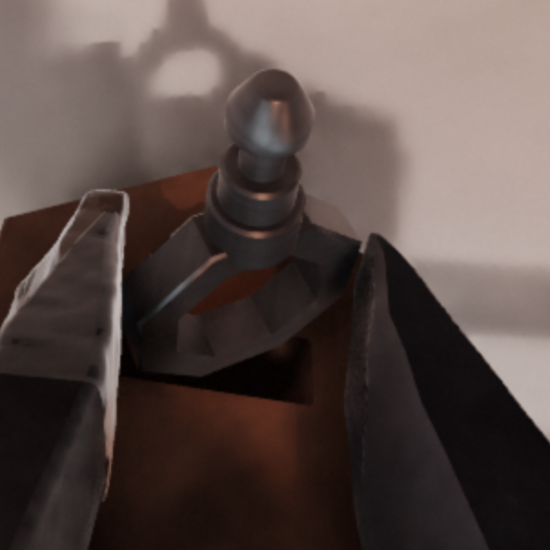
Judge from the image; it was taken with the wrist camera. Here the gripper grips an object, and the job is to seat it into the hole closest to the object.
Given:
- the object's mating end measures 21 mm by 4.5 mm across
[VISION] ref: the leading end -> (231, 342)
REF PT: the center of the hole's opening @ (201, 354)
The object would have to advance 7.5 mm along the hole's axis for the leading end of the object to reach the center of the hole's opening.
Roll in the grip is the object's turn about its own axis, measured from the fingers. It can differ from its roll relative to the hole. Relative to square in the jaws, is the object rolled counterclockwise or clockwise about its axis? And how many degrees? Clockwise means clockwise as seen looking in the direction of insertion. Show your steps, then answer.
Across its leading end, its midline runs from (176, 362) to (283, 322)
Square in the fingers, that would run from (172, 337) to (290, 346)
So it's rolled about 26° counterclockwise
Final answer: Counterclockwise, 26 degrees

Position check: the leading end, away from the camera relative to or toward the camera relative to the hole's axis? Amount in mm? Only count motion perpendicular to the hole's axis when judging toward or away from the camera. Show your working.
Leading end at (231, 342), hole at (201, 354)
Gap along the axis ≈ 7.5 mm
Pushed straight in, it lands at (218, 380)
Its miss has a component of 18.9 px toward the camera
Scale that way ≈ 8.39 px/mm
Offset = 18.9 / 8.39 = 2.3 mm
Final answer: Toward, 2.3 mm

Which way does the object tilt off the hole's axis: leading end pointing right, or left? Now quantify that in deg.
Right, 4 degrees

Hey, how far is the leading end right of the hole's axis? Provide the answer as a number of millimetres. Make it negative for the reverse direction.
2.5

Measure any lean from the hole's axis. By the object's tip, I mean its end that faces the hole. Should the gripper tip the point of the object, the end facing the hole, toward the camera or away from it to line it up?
Toward the camera

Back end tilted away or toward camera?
toward

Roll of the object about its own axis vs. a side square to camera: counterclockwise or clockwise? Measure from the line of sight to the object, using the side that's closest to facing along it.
Counterclockwise

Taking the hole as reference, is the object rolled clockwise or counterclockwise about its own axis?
Counterclockwise

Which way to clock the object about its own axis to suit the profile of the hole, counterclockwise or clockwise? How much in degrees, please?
Clockwise, 28 degrees
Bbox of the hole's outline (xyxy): [83, 305, 314, 406]
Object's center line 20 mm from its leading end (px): (250, 227)
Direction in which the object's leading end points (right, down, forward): [-0.03, 0.69, 0.72]
